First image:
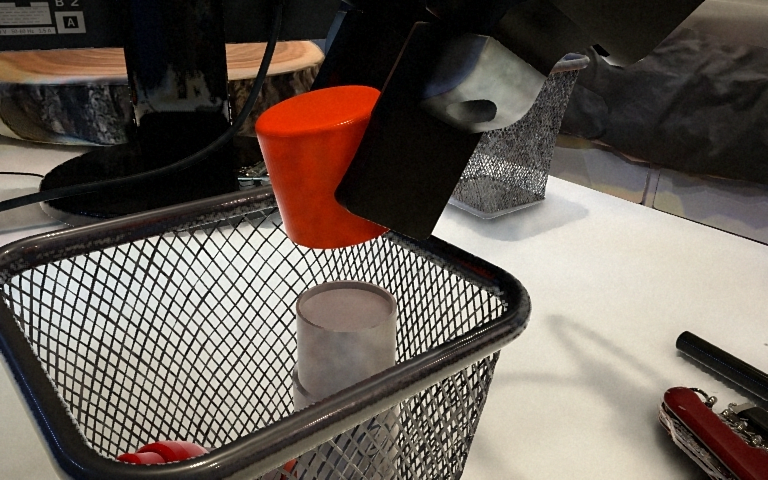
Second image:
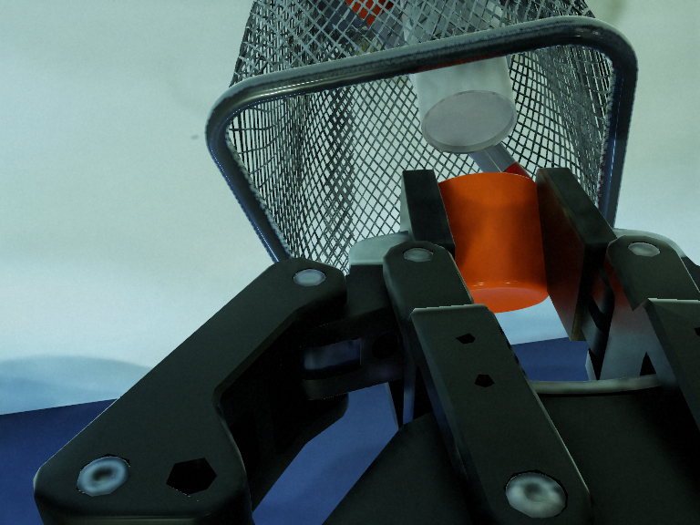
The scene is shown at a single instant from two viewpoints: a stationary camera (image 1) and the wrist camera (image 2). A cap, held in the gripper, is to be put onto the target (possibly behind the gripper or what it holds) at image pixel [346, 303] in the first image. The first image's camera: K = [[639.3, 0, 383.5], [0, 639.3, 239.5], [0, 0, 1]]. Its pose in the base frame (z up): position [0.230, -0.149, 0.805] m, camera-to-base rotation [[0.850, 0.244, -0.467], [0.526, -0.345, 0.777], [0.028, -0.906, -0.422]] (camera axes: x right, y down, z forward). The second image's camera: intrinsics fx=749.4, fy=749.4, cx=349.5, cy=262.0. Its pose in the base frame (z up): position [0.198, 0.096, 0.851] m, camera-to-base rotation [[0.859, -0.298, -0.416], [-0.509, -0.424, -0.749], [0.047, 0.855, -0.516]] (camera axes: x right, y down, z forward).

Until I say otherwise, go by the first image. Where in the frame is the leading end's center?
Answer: (346, 216)
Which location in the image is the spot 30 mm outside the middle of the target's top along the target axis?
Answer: (346, 182)
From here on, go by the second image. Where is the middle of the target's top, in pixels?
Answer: (469, 124)
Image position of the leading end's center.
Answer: (479, 195)
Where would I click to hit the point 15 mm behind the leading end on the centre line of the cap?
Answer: (484, 257)
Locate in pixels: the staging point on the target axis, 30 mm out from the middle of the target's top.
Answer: (486, 225)
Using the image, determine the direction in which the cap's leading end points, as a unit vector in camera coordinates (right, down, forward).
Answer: [-0.03, -0.95, 0.30]
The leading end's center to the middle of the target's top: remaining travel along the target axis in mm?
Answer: 21.9 mm
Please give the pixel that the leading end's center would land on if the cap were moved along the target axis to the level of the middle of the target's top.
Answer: (467, 123)
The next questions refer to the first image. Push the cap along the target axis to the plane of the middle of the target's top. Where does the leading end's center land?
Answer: (346, 302)
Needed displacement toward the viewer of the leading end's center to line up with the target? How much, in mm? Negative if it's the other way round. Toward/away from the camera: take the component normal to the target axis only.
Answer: 0.5
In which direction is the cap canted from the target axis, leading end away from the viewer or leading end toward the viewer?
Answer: Away
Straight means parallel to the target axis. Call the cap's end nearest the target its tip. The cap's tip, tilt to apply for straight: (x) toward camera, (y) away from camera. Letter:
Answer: x
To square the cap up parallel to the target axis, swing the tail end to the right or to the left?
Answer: Right
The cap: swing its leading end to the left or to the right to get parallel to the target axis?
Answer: Left
